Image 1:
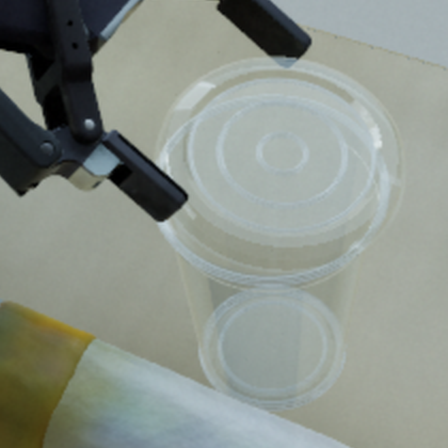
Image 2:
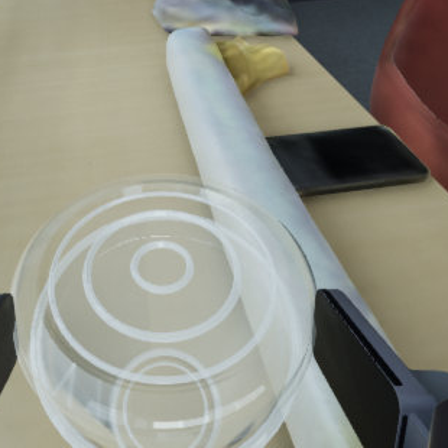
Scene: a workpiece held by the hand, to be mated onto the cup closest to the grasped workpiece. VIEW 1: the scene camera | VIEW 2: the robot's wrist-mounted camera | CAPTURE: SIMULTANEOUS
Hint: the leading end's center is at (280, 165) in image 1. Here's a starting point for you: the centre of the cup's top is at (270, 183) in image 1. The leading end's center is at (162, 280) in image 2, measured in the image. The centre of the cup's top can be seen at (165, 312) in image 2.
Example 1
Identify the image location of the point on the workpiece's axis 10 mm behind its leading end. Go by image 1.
(283, 150)
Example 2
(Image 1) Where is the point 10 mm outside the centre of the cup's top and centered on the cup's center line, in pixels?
(269, 168)
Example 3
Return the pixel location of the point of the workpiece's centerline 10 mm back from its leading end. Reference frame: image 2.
(162, 261)
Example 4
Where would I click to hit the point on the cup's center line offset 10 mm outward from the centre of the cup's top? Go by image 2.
(164, 298)
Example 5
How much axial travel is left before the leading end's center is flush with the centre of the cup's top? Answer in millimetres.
13.7 mm
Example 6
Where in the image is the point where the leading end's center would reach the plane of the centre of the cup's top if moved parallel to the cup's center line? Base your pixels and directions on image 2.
(162, 300)
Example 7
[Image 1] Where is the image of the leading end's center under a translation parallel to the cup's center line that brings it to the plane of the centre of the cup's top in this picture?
(280, 187)
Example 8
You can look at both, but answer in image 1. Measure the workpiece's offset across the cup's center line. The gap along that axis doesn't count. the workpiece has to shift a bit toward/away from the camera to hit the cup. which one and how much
away, 1.7 mm
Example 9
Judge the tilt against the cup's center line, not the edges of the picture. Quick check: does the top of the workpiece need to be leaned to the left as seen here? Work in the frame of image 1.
Yes.
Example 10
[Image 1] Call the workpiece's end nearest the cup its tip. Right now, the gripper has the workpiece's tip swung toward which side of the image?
Left
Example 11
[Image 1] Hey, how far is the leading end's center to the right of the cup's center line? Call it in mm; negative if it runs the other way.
4.2
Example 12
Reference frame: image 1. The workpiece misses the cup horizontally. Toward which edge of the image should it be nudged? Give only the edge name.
left
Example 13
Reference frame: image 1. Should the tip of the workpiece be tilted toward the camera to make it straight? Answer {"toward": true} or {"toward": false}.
{"toward": true}
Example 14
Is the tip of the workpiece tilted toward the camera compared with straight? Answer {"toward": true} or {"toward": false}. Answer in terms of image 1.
{"toward": false}
